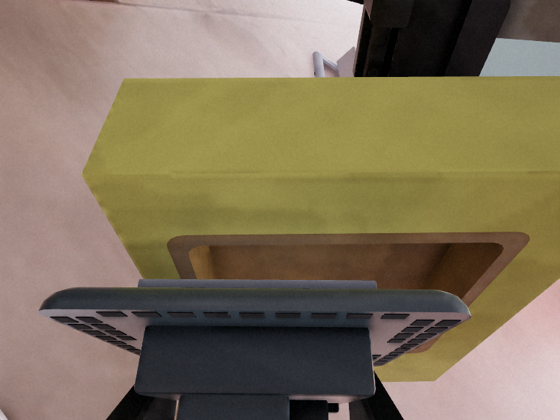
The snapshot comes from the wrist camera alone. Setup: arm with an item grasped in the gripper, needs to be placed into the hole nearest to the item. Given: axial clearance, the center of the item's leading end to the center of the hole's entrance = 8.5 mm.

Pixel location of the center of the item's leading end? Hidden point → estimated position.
(264, 314)

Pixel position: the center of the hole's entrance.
(331, 311)

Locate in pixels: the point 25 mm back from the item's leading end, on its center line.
(261, 414)

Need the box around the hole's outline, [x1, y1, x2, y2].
[185, 242, 511, 352]

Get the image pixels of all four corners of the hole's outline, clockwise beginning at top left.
(185, 245), (511, 242), (417, 349), (223, 352)

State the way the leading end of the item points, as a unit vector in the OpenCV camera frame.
[0.01, -0.87, 0.49]

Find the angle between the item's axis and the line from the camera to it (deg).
76.7°

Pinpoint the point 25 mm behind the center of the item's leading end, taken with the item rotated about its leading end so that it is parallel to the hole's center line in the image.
(263, 412)

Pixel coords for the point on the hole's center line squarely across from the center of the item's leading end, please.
(333, 336)

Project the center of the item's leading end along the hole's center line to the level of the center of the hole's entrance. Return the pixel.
(265, 287)

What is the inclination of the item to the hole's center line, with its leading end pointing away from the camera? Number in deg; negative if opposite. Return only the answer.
-9.4

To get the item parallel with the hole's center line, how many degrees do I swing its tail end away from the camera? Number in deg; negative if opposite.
-9.4

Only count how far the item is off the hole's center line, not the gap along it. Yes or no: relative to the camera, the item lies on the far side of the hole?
No

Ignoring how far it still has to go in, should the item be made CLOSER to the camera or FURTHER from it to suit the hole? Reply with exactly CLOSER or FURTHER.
FURTHER

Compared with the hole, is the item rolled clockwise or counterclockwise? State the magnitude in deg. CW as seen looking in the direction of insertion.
Counterclockwise, 1.0°

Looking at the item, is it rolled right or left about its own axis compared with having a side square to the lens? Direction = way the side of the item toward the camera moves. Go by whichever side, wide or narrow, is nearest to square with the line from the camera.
Left

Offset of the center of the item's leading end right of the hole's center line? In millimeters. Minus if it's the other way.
-20.7

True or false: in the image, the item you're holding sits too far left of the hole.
True

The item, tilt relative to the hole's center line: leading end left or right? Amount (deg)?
Right, 2.0°

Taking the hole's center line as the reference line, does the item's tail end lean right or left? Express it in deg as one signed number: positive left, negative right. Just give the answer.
+2.0
